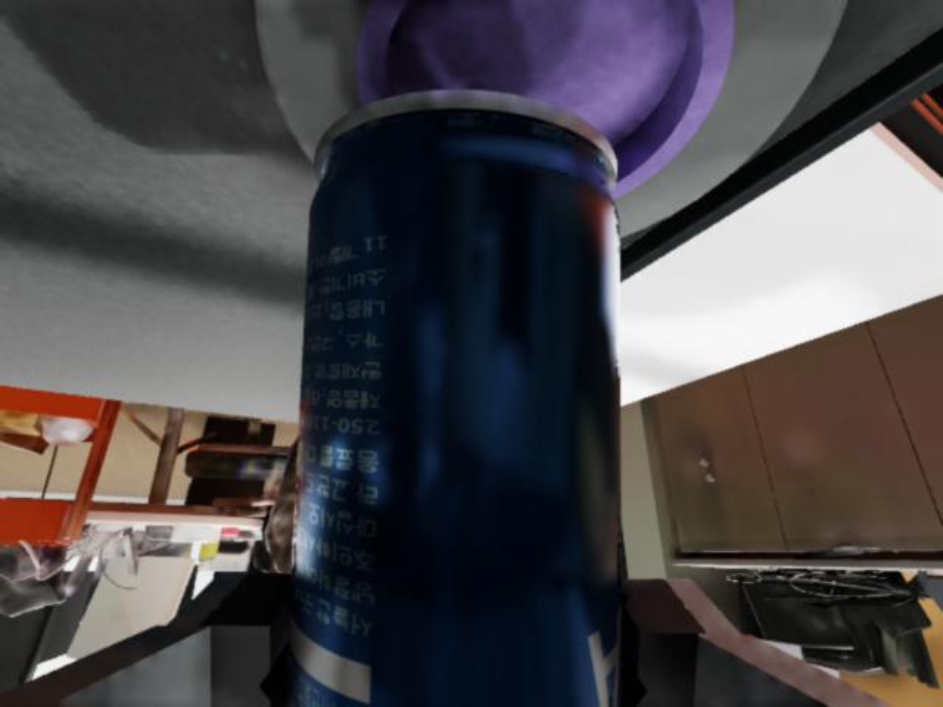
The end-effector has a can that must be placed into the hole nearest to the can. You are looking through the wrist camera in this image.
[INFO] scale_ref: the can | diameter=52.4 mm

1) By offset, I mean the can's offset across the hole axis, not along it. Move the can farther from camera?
No
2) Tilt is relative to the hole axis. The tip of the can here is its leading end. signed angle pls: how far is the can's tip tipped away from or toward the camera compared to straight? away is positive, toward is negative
-19°
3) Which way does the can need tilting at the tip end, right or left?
Left
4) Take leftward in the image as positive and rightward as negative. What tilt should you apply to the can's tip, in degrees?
3°
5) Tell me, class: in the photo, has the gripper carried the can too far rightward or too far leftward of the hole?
It has carried it too far leftward.
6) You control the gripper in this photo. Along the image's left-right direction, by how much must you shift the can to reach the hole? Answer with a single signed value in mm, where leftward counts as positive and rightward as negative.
-13.4 mm
